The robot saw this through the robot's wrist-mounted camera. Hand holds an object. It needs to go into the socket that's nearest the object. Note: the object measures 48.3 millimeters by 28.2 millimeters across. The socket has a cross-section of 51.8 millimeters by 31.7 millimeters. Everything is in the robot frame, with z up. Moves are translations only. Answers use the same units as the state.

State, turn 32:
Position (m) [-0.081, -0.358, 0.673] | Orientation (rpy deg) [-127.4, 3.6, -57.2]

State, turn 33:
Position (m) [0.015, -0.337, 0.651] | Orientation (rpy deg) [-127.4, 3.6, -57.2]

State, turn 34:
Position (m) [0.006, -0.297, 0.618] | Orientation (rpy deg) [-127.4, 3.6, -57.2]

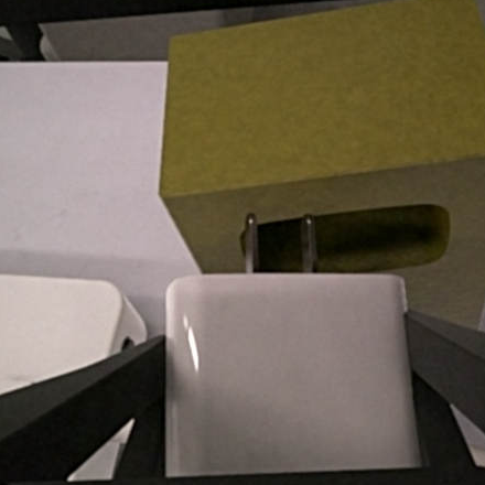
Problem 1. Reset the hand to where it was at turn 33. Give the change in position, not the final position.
[0.009, -0.040, 0.033]

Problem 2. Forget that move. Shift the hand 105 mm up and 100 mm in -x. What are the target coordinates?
[-0.094, -0.297, 0.723]
